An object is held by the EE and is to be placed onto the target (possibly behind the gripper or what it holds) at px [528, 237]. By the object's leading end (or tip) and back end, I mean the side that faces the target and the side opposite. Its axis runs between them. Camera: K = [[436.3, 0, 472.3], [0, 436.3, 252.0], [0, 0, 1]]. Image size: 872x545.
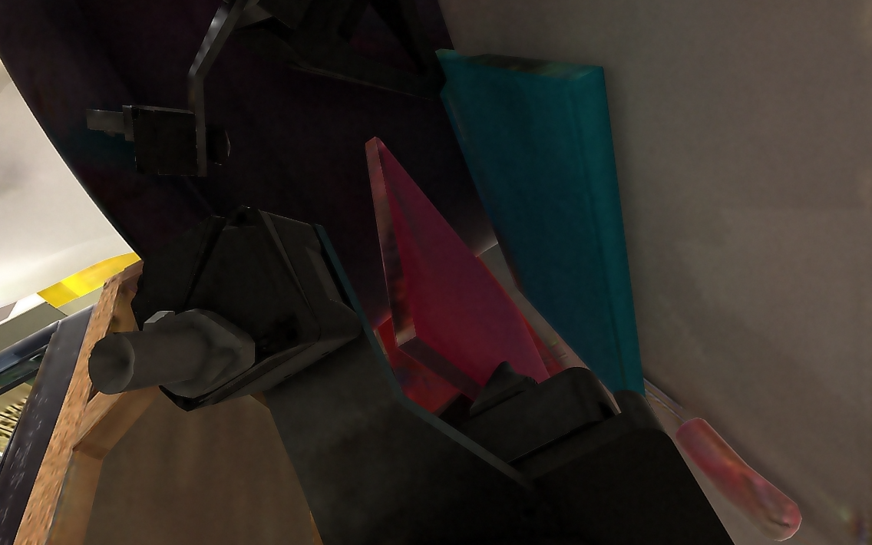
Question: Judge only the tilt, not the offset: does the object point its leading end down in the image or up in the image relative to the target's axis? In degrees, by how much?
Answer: Up, 1 degree

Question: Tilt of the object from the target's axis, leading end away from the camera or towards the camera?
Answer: Towards

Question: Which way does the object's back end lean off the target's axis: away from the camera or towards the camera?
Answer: Away

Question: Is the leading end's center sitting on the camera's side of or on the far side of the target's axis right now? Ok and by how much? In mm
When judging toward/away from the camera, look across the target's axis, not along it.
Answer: Hard to tell from this view: probably between 4.0 mm to the far side and 14.0 mm to the far side. I'd look again from closer, or from another side.

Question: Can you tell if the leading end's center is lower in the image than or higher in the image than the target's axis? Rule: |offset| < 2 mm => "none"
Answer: Lower

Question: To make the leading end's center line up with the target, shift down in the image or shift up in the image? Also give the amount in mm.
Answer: Up, 29.5 mm

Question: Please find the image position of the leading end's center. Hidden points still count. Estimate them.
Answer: (494, 314)

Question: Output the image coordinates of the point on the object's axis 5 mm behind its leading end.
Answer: (487, 319)

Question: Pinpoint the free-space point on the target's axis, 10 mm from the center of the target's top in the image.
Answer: (513, 245)

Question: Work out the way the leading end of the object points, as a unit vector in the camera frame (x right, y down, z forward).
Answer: [0.85, -0.52, -0.13]

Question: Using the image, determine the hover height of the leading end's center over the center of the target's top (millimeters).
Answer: 39.7 mm

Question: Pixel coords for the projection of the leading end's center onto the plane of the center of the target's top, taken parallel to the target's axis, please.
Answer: (551, 281)

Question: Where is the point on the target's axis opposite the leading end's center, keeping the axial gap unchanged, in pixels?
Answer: (470, 270)

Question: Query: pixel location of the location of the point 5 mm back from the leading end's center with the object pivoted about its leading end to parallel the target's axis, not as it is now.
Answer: (487, 319)
